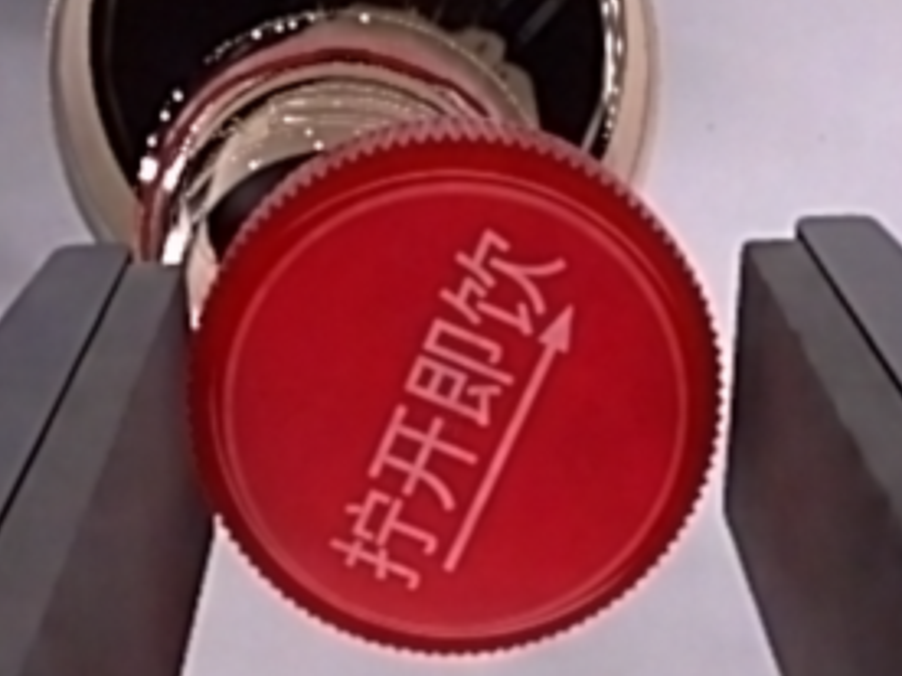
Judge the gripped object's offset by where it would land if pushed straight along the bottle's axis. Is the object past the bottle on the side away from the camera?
No
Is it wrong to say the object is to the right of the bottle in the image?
No
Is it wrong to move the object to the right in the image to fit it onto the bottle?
Yes
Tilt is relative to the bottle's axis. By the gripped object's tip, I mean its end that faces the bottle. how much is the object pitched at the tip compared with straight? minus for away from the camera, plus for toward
-10°
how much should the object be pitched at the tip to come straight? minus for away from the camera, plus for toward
+10°
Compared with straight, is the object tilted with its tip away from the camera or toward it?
It's tilted with its tip away from the camera.
